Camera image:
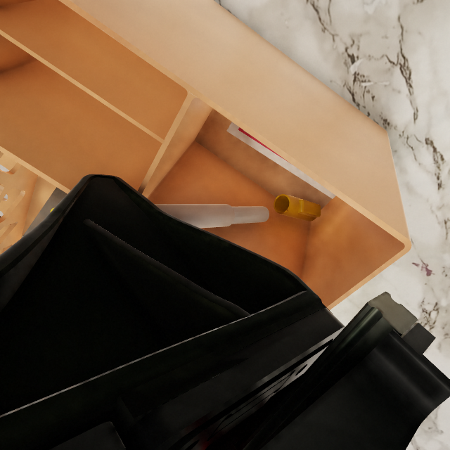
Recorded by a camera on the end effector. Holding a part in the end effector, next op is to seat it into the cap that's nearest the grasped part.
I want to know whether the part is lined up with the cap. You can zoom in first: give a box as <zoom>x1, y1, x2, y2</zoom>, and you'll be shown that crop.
<zoom>200, 170, 300, 270</zoom>
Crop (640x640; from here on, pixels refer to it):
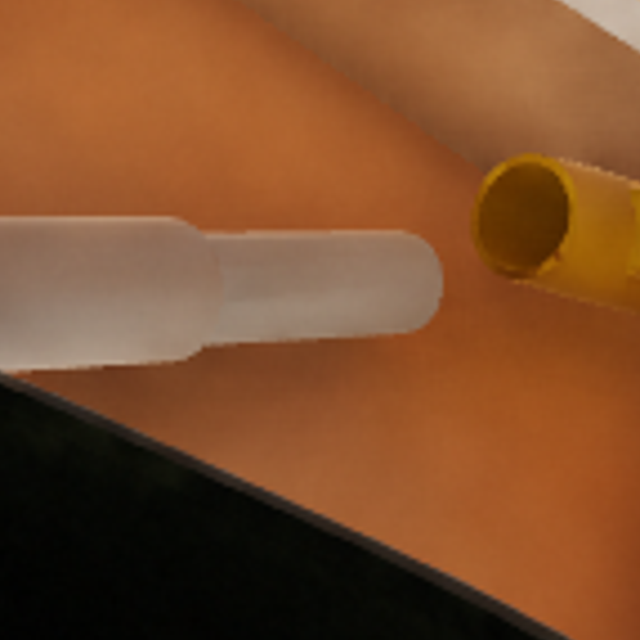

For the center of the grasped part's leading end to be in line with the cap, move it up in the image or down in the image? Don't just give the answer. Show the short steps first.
Leading end at (402, 282), cap at (523, 216)
Gap along the axis ≈ 8.4 mm
Pushed straight in, it lands at (465, 297)
Its miss has a component of 92.5 px down in the image
Scale that way ≈ 13.05 px/mm
Offset = 92.5 / 13.05 = 7.1 mm
Answer: Up

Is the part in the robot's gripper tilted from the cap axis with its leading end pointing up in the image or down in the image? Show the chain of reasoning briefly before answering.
Leading end at (402, 282)
30 mm back along its center line: (128, 290)
If it were straight, that would be at (137, 221)
The difference has a component of 69.2 px down in the image
At about 15.24 px/mm, that's 69.2 / 15.24 = 4.5 mm
Its tail end leans asin(4.5 / 30) = 9° that way, so its leading end points up in the image
Answer: Up

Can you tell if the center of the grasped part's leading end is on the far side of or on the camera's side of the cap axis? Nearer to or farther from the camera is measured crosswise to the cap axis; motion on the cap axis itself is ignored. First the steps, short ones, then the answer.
Leading end at (402, 282), cap at (523, 216)
Gap along the axis ≈ 8.4 mm
Pushed straight in, it lands at (465, 297)
Its miss has a component of 36.5 px away from the camera
Scale that way ≈ 10.73 px/mm
Offset = 36.5 / 10.73 = 3.4 mm
Answer: Far side
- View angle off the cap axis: 34°
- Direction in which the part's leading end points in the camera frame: [0.68, -0.04, 0.74]
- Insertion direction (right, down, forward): [0.66, 0.11, 0.75]
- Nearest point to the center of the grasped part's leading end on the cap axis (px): (462, 199)
